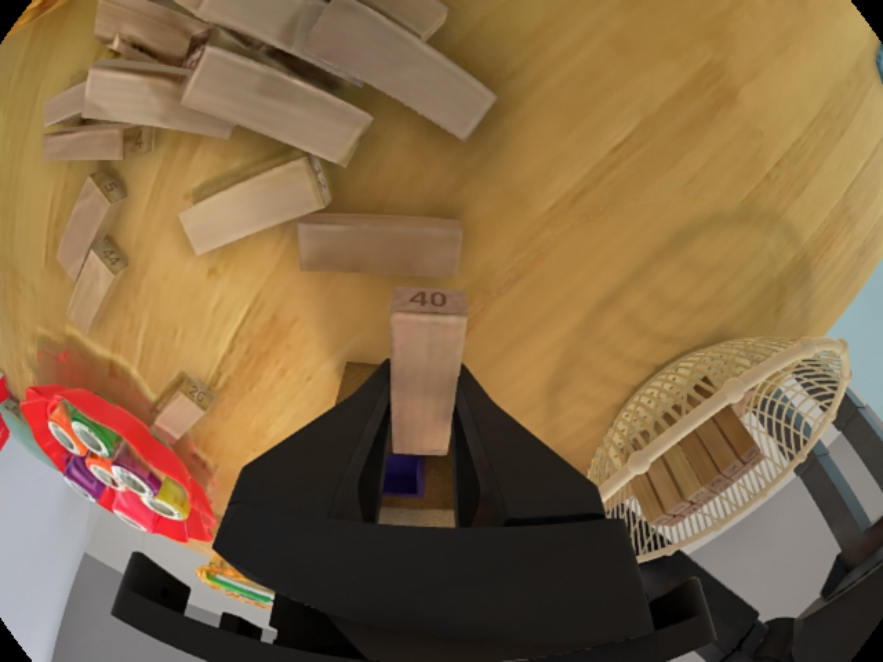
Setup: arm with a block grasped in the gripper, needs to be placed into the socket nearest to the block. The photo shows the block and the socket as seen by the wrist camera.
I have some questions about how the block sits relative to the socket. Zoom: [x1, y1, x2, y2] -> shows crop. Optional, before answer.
[270, 300, 570, 600]
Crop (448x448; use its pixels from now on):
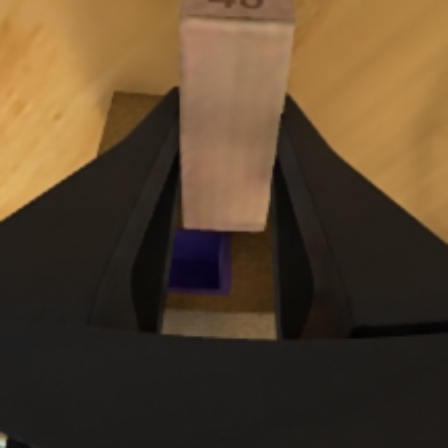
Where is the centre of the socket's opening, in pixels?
x=173, y=258
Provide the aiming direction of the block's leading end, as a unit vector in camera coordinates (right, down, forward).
[-0.08, 0.81, 0.58]
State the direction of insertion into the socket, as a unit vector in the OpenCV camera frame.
[-0.11, 0.82, 0.55]
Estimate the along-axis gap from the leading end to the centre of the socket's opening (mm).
7 mm
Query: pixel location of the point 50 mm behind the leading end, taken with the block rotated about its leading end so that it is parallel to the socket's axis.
x=241, y=61
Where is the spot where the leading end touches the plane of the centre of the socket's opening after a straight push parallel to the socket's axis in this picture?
x=222, y=225
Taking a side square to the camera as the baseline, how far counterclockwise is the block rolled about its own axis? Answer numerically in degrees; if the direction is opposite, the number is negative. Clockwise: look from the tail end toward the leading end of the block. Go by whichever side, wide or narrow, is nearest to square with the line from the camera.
1
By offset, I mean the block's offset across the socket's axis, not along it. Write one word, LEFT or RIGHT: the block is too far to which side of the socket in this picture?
RIGHT
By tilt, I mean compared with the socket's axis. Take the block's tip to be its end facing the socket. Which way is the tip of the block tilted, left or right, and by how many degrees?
Right, 2 degrees
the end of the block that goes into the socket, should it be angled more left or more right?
left
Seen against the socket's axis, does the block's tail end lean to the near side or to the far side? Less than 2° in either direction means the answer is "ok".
ok
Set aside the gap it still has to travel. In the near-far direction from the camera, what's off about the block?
It's too far from the camera.
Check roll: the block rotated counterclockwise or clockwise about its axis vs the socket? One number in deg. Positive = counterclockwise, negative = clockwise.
0
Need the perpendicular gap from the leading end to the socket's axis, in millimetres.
18 mm
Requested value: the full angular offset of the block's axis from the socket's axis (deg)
2°
